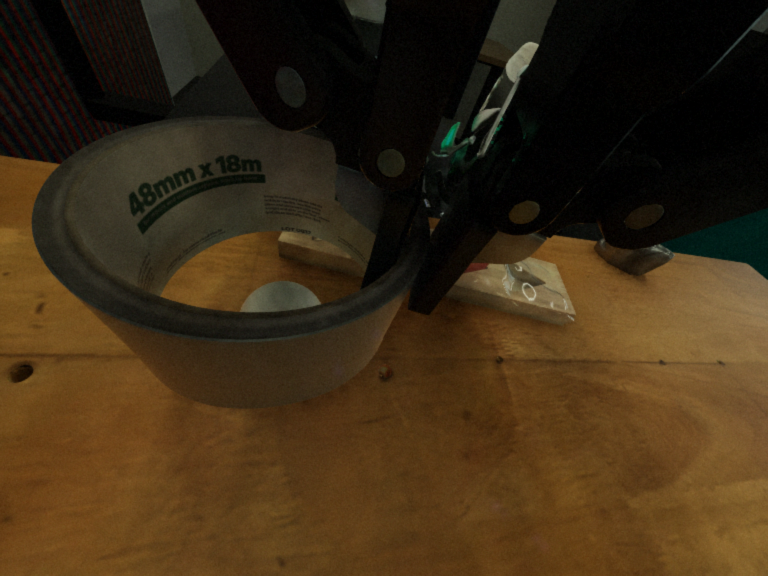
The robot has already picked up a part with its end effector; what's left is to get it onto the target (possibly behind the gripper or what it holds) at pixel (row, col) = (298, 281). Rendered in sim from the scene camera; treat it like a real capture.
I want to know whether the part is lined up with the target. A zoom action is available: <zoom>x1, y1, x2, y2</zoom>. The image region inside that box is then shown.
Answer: <zoom>140, 170, 490, 520</zoom>
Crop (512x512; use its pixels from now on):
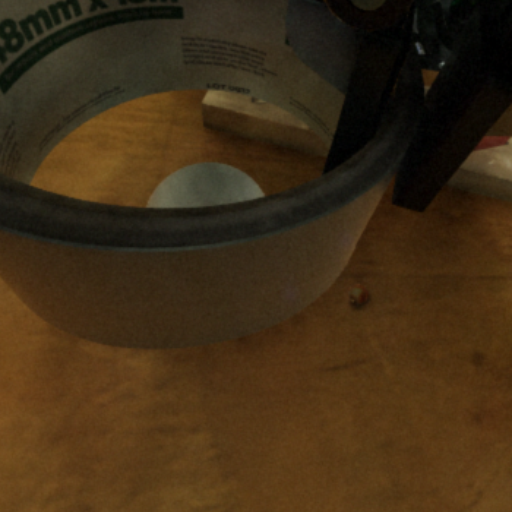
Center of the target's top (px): (207, 187)
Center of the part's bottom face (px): (202, 181)
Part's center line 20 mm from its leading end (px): (198, 131)
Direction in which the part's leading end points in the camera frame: [-0.24, 0.61, 0.75]
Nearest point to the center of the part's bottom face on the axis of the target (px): (206, 168)
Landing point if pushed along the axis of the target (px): (203, 200)

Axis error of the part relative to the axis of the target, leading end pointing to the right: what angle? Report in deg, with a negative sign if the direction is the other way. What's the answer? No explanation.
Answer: 0

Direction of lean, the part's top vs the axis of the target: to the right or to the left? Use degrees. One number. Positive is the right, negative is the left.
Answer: 0

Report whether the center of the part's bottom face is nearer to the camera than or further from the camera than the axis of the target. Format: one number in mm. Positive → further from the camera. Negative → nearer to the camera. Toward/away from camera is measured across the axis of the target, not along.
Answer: -4.5

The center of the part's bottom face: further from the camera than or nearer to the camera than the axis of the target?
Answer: Nearer
